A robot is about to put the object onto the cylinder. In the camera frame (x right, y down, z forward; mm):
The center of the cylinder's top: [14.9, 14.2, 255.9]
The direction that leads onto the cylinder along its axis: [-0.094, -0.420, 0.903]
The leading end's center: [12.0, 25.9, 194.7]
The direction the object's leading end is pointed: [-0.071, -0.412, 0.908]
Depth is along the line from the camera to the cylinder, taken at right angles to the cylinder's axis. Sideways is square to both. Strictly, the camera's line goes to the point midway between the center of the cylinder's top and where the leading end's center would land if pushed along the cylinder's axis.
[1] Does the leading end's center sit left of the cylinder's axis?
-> Yes

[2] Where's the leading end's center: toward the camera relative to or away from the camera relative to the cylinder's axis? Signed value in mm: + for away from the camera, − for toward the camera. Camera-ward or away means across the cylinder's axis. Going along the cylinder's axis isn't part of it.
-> -17.0

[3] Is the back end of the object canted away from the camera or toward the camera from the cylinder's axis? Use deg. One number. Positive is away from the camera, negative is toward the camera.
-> -1

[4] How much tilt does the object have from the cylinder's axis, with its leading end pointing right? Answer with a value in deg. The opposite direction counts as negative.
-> 1
